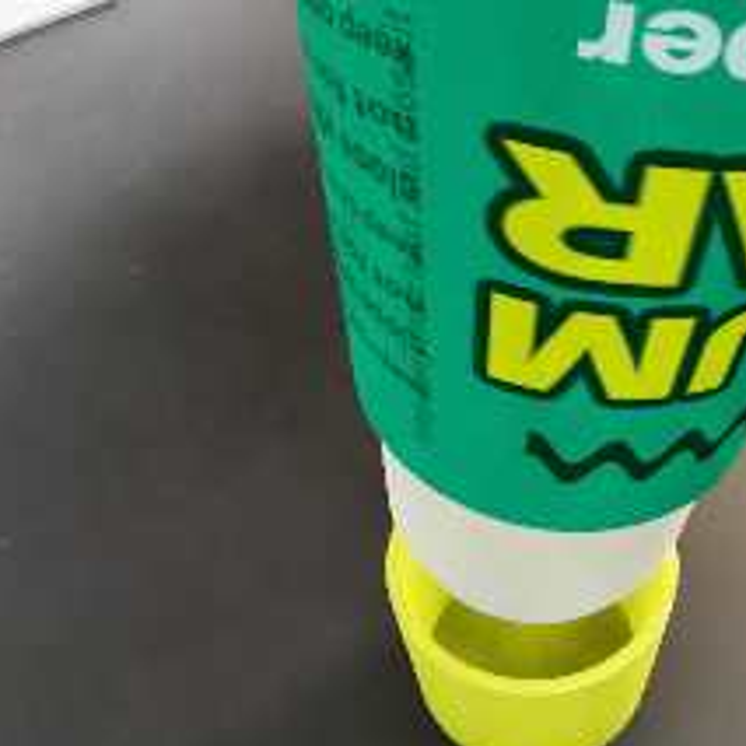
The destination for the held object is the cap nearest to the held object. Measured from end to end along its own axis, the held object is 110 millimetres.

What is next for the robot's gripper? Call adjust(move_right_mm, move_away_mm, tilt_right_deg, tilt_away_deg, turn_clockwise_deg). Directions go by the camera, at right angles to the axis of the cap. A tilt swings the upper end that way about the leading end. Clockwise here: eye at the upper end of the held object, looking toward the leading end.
adjust(-0.1, -0.7, -5, 5, 0)
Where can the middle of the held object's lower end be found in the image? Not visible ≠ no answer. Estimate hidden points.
(532, 505)
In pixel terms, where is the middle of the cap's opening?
(531, 556)
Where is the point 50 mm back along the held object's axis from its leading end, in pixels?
(607, 37)
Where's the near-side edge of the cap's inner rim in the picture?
(532, 681)
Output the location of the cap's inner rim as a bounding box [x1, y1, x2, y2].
[401, 451, 662, 678]
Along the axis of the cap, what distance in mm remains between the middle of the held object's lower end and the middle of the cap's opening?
9 mm
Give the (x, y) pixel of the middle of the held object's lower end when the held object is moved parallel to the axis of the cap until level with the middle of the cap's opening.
(533, 550)
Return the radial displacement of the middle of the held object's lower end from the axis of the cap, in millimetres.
1 mm
